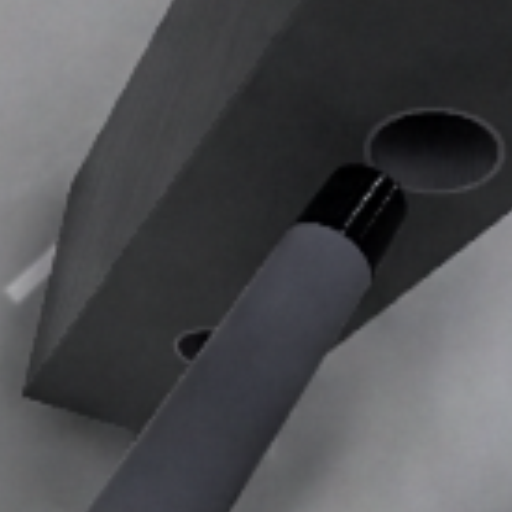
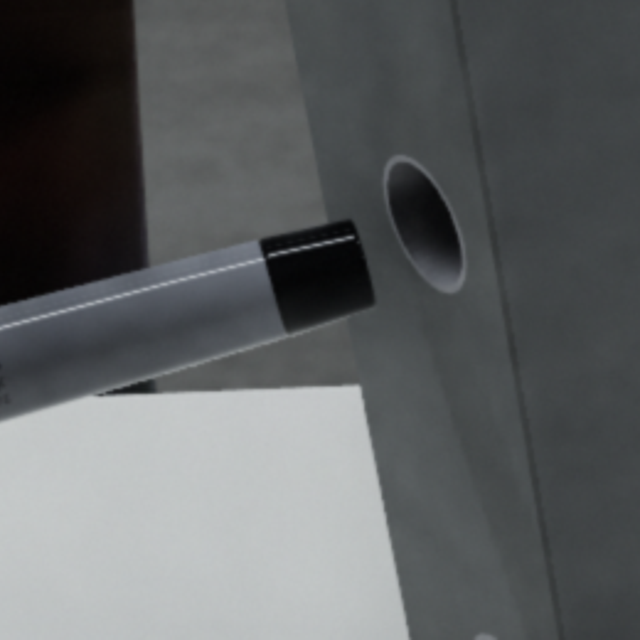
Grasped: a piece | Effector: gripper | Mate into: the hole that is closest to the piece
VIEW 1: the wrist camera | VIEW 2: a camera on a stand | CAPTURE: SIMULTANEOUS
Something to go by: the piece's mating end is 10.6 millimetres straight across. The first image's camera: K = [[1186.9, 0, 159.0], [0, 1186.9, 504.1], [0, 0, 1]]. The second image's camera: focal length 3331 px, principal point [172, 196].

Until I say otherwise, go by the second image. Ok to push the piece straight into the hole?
Not yet. Swing the piece's back end 8 deg toward the bottom of the picture and 20 deg to the near side, pivoting on its leading end. Shift the piece 0.0011 m toward the top of the picture and 0.0058 m to the near side. Then push it straight in.
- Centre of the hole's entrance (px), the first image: [433, 153]
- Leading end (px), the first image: [370, 194]
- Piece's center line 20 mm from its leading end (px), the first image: [274, 337]
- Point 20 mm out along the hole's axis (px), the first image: [412, 328]
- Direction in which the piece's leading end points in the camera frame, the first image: [0.52, -0.78, 0.35]
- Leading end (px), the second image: [367, 262]
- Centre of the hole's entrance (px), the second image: [424, 224]
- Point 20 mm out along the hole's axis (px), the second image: [242, 305]
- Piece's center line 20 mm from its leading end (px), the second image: [165, 318]
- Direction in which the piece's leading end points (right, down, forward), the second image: [0.96, -0.27, 0.00]
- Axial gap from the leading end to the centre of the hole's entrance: 0.0044 m
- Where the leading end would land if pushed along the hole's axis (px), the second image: [406, 244]
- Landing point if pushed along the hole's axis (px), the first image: [375, 157]
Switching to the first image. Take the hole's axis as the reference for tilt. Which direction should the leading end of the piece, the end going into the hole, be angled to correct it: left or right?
left
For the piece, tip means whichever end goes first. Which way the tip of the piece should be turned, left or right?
It should be turned to the left.
